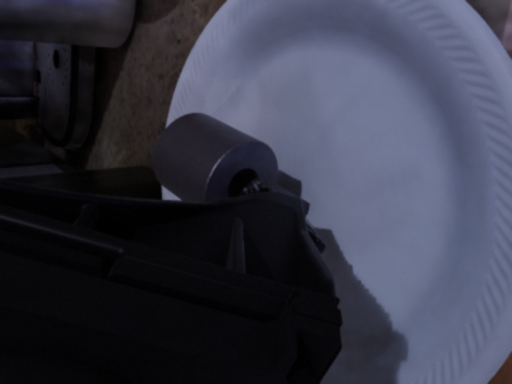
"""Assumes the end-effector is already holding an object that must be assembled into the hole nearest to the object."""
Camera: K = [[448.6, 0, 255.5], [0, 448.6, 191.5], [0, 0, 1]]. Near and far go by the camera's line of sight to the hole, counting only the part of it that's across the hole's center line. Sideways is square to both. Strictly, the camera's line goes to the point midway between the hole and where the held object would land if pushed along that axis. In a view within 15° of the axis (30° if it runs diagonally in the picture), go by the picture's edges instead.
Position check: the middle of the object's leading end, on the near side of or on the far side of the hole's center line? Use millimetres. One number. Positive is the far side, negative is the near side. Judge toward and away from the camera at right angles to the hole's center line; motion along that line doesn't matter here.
-0.1
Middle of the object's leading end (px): (252, 192)
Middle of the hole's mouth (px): (243, 186)
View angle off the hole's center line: 48.2°
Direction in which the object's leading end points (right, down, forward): [-0.55, -0.60, 0.58]
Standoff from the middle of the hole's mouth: 6.1 mm
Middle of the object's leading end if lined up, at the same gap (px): (253, 192)
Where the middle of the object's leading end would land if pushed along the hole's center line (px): (243, 186)
